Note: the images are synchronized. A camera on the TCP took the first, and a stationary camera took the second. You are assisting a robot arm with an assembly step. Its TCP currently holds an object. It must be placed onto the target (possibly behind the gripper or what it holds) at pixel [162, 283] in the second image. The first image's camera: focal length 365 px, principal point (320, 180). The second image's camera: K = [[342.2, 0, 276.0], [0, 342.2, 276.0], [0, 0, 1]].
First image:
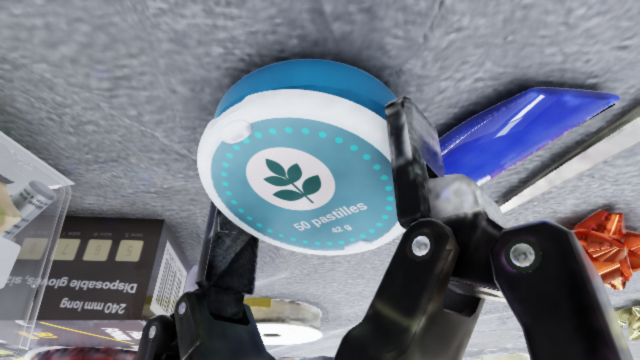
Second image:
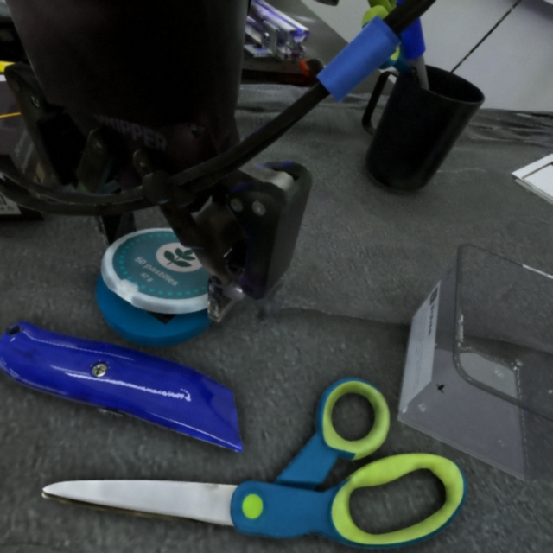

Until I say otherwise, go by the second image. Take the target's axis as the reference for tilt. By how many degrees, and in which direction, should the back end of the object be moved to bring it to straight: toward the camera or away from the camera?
10.3°, toward the camera
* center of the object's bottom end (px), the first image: (308, 184)
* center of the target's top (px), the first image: (310, 164)
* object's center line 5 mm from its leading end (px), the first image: (305, 195)
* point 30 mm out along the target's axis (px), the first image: (308, 234)
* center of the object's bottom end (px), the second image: (171, 268)
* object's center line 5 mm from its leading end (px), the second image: (172, 262)
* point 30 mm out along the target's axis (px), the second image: (159, 251)
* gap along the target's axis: 13.6 mm
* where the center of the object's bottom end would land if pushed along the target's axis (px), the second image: (172, 281)
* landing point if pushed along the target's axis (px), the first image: (308, 154)
